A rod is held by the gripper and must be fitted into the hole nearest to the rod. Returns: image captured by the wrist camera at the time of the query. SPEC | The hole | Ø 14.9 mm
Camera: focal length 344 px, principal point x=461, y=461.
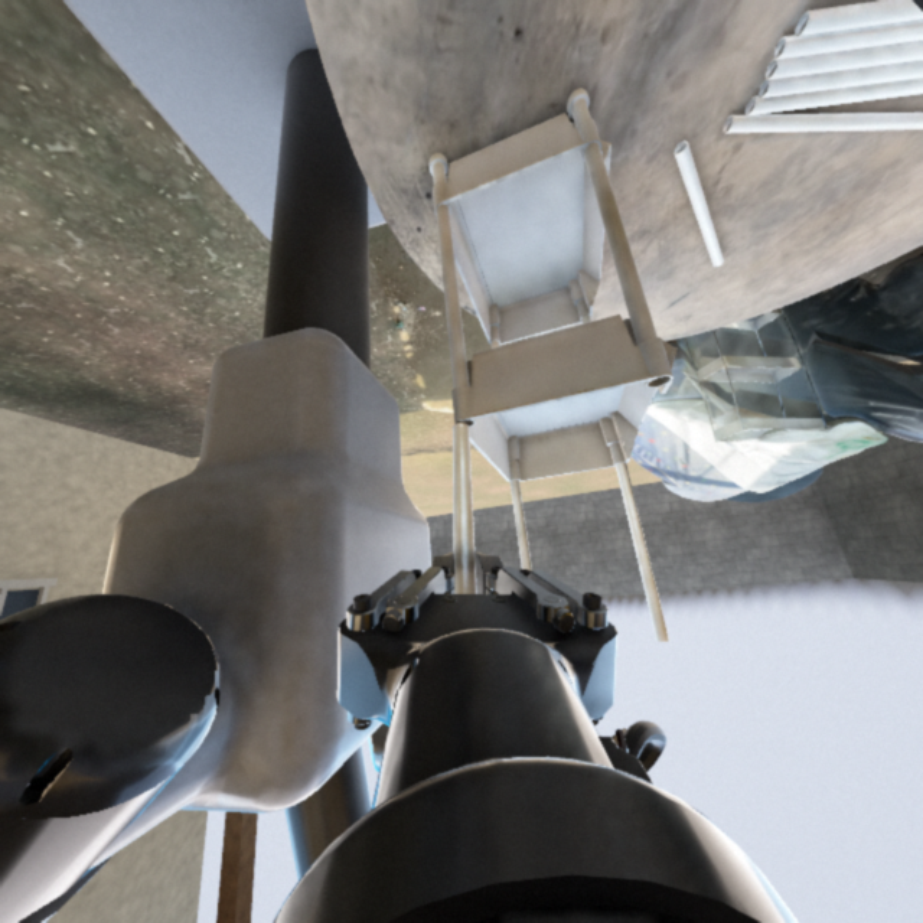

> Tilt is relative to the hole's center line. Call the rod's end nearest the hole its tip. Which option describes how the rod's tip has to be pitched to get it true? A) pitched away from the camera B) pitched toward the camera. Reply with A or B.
B

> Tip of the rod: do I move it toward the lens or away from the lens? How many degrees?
Toward the lens, 20°

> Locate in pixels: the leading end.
x=460, y=428

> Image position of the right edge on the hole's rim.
x=473, y=422

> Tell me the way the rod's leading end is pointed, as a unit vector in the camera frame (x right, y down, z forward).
[-0.02, -0.80, 0.60]

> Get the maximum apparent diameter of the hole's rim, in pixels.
17 px

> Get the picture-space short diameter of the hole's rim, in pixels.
7 px

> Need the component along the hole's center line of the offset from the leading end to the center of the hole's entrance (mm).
3.8 mm

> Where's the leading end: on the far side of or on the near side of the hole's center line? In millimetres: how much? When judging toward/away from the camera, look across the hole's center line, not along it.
Can't tell exactly from this view: probably between 10.0 mm to the near side and 4.0 mm to the far side. I'd look again from closer, or from another side.

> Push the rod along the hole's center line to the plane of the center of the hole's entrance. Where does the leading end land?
x=460, y=423

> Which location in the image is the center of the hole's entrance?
x=465, y=423

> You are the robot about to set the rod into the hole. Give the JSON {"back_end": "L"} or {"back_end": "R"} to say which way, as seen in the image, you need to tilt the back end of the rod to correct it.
{"back_end": "R"}

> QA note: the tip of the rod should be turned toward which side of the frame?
Left

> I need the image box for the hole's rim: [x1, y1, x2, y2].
[456, 420, 473, 427]

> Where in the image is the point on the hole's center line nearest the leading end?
x=465, y=427
